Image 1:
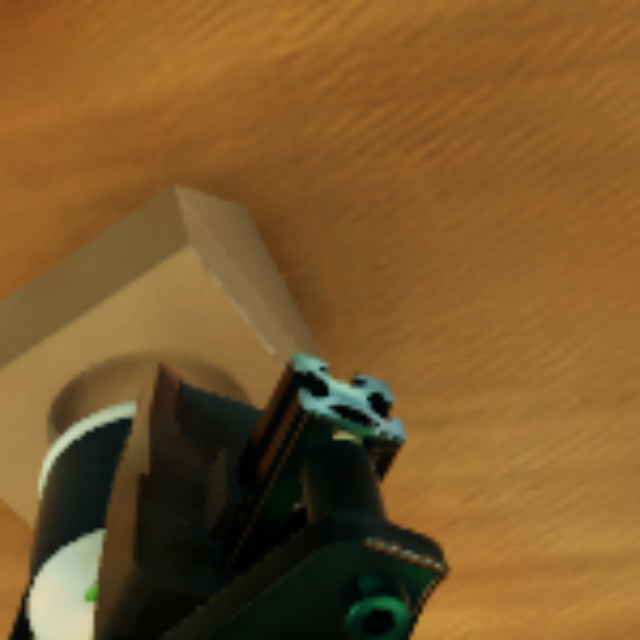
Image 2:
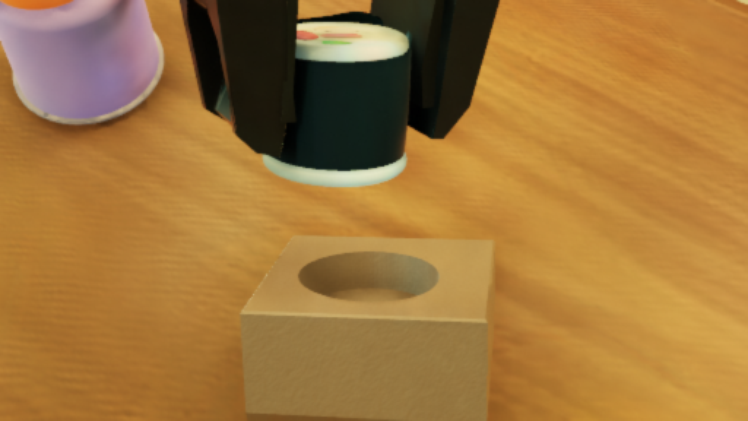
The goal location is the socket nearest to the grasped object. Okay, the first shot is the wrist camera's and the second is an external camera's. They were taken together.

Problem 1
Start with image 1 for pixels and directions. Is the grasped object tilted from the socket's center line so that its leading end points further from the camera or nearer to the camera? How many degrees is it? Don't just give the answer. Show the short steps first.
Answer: Leading end at [160, 487]
10 mm back along its center line: [162, 531]
If it were straight, that would be at [167, 531]
The difference has a component of 1.5 px nearer to the camera
At about 5.53 px/mm, that's 1.5 / 5.53 = 0.3 mm
Its back end leans asin(0.3 / 10) = 2° that way, so its leading end points further from the camera
=> 2° further

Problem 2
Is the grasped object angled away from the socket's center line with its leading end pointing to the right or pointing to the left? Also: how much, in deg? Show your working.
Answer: Leading end at [160, 487]
10 mm back along its center line: [162, 531]
If it were straight, that would be at [167, 531]
The difference has a component of 4.5 px to the left
At about 7.33 px/mm, that's 4.5 / 7.33 = 0.6 mm
Its back end leans asin(0.6 / 10) = 3° that way, so its leading end points to the right
=> 3° right

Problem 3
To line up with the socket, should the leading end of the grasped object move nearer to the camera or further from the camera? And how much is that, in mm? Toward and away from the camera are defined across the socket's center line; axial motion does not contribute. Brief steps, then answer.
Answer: Image 1: leading end at [160, 487], socket at [151, 434]
Image 2: leading end at [335, 165], socket at [369, 275]
Let g be the gap along the axis, d the offset away from image 1's camera, and s the offset to the right in image 1
s ≈ 0.1 mm
In image 1 it looks 7.8 mm out along the axis: 0.58 g + 0.81 d = 7.8
In image 2 it looks 24.8 mm out along the axis: 0.94 g + 0.27 d + 0.2 s = 24.8
Solving: g = 29.7 mm, d = -11.6 mm
=> 11.6 mm further
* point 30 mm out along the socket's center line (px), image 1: [169, 548]
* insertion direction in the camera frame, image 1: [-0.10, -0.44, 0.89]
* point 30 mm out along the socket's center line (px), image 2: [366, 154]
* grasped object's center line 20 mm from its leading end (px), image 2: [335, 78]
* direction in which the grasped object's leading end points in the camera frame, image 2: [-0.01, 0.94, 0.34]
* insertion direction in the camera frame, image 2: [0.02, 0.96, 0.28]
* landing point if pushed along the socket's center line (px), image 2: [338, 289]
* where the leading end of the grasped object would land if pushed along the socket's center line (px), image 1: [143, 376]

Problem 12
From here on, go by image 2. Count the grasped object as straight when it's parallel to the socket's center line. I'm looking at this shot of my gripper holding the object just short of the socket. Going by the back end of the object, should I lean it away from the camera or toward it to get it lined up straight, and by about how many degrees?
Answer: Away from the camera, 3°

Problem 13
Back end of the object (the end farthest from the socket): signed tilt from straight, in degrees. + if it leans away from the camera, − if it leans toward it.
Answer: -3°
